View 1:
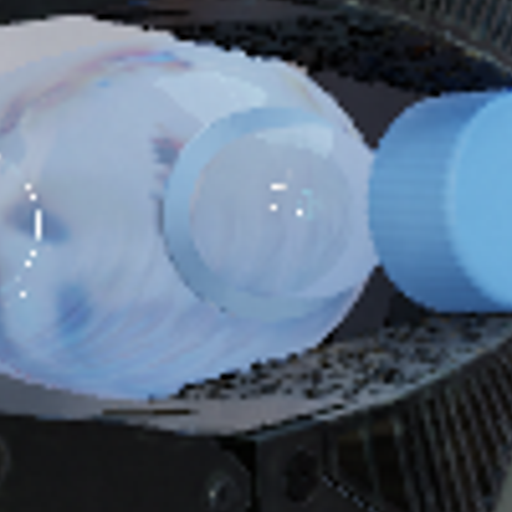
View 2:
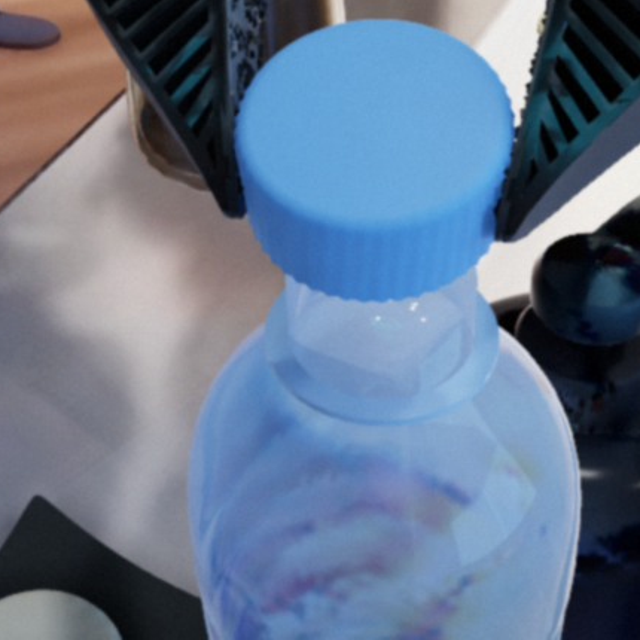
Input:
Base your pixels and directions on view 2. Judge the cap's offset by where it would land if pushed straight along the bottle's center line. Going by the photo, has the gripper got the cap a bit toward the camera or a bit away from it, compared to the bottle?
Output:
A bit toward the camera, 9 mm.
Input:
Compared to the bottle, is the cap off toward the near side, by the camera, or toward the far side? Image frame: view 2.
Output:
Toward the near side, 9 mm.
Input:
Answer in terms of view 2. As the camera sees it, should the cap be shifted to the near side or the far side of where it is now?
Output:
the far side
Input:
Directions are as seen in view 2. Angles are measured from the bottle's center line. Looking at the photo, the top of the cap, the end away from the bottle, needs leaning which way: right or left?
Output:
right
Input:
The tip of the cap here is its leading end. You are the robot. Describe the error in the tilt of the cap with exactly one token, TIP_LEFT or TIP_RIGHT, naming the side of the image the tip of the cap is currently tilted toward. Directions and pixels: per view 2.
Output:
TIP_RIGHT
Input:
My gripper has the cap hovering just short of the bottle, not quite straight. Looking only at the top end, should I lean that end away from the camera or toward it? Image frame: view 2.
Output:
Away from the camera.
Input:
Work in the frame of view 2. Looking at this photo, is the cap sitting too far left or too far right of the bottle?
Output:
It's sitting too far left.
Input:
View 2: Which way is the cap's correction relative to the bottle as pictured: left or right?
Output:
Right
